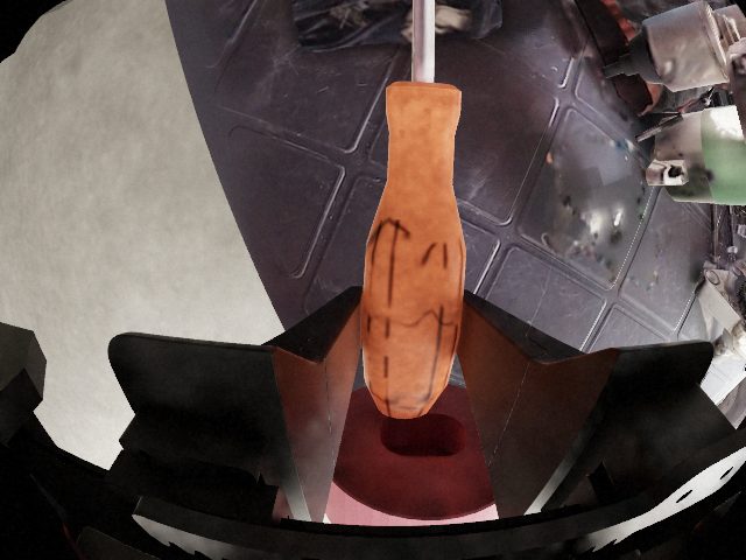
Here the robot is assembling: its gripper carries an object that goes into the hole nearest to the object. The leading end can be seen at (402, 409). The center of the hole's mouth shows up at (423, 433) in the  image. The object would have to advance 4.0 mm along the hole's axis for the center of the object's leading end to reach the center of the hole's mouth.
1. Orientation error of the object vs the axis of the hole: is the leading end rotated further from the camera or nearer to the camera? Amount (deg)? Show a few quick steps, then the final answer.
If it were straight, the object would be seen about 54° from end-on
It's seen about 44° from end-on
Its tail end leans 54 - 44 = 10° nearer to the camera, so its leading end points further from the camera
Answer: 10° further
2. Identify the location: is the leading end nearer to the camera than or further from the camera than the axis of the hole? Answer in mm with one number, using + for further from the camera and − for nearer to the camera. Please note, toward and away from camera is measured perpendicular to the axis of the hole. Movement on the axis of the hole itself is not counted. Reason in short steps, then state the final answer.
Leading end at (402, 409), hole at (423, 433)
Gap along the axis ≈ 4.0 mm
Pushed straight in, it lands at (401, 417)
Its miss has a component of 13.4 px further from the camera
Scale that way ≈ 1.63 px/mm
Offset = 13.4 / 1.63 = 8.2 mm
Answer: 8.2
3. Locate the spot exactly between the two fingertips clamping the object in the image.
(402, 303)
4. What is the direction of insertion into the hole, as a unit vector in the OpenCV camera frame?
[-0.04, 0.97, 0.26]
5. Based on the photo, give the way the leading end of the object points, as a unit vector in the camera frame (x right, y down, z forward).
[-0.01, 0.91, 0.42]
